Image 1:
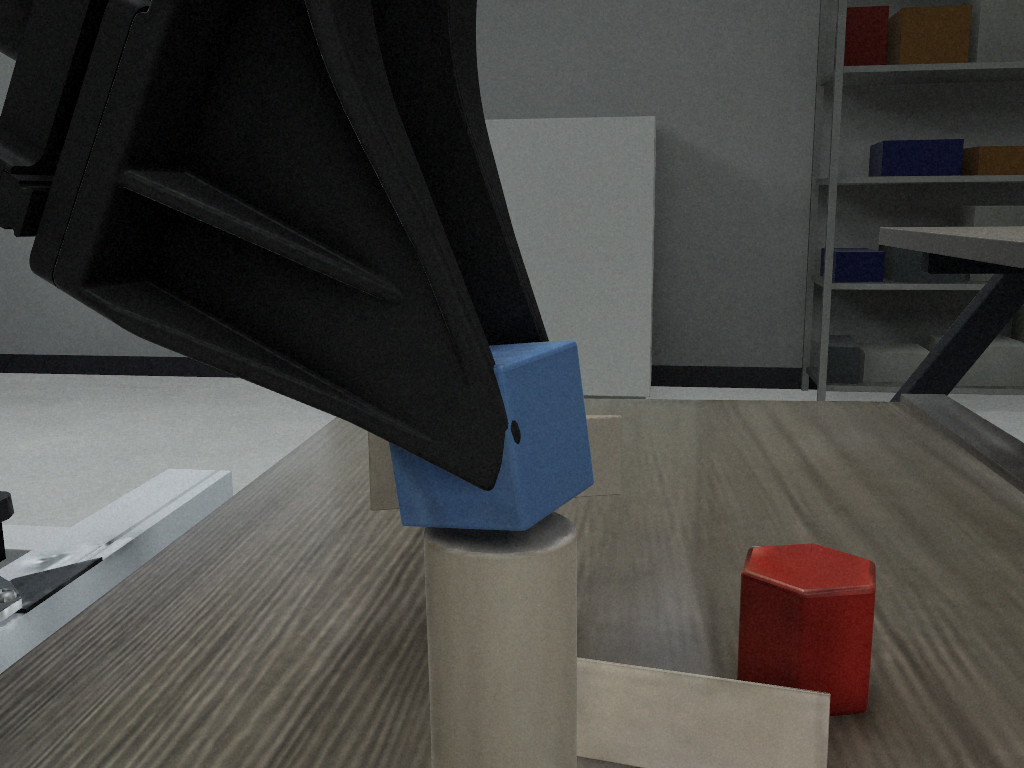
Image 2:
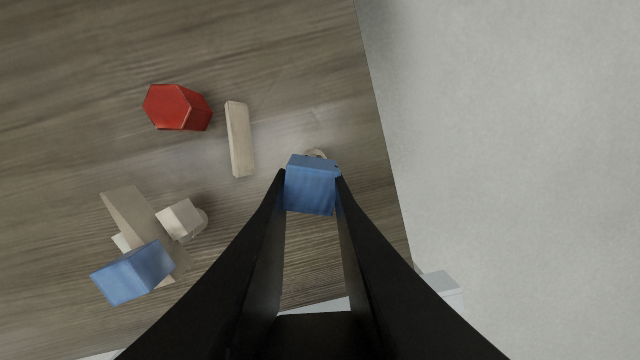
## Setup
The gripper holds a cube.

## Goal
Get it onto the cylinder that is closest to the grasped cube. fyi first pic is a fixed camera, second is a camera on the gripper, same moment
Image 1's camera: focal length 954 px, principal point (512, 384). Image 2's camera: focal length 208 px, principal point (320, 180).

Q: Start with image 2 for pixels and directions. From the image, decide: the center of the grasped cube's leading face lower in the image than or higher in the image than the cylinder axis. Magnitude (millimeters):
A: 0 mm

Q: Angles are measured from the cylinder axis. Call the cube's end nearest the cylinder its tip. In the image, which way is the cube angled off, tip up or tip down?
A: Tip up

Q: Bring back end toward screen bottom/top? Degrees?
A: Toward screen top, 7°

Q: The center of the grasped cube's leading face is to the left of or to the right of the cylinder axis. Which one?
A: left

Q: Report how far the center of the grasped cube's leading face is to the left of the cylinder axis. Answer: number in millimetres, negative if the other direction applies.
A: 1
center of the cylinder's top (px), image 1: (500, 526)
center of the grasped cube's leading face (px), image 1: (501, 504)
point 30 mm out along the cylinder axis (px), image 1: (498, 374)
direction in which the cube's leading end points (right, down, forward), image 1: [0.13, 0.98, 0.15]
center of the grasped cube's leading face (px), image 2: (311, 176)
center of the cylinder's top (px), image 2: (312, 174)
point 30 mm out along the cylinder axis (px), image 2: (311, 183)
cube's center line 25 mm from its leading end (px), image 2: (310, 189)
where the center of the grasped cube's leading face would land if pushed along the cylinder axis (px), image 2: (311, 175)
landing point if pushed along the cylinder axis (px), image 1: (501, 524)

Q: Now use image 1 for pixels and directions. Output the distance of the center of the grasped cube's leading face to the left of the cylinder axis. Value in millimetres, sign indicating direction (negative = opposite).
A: 0
